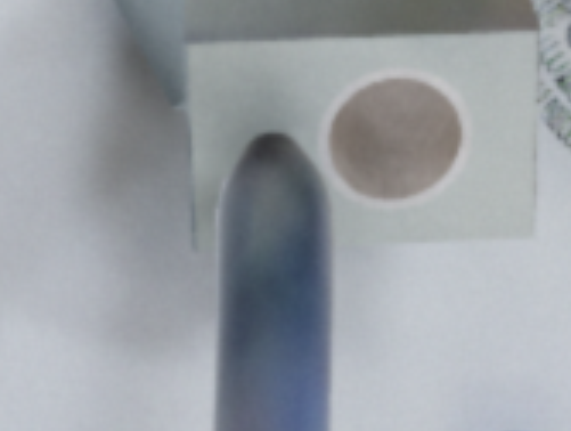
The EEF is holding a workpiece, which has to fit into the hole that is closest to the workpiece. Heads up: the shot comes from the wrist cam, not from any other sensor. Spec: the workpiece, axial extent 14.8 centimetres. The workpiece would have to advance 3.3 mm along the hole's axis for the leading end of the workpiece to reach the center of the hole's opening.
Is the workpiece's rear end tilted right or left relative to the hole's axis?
left
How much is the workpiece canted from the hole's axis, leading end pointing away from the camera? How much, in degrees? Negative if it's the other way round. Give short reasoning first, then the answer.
Leading end at [272, 153]
30 mm back along its center line: [275, 324]
If it were straight, that would be at [280, 299]
The difference has a component of 25.4 px away from the camera
At about 8.18 px/mm, that's 25.4 / 8.18 = 3.1 mm
Its rear end leans asin(3.1 / 30) = 6° that way, so its leading end points towards the camera
So: -6
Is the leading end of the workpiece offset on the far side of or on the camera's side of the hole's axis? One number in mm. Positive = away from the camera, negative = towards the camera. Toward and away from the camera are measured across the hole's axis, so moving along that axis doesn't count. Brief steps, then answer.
Leading end at [272, 153], hole at [394, 139]
Gap along the axis ≈ 3.3 mm
Pushed straight in, it lands at [271, 139]
Its miss has a component of 13.2 px towards the camera
Scale that way ≈ 7.5 px/mm
Offset = 13.2 / 7.5 = 1.8 mm
So: -1.8
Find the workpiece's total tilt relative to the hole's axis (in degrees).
6°
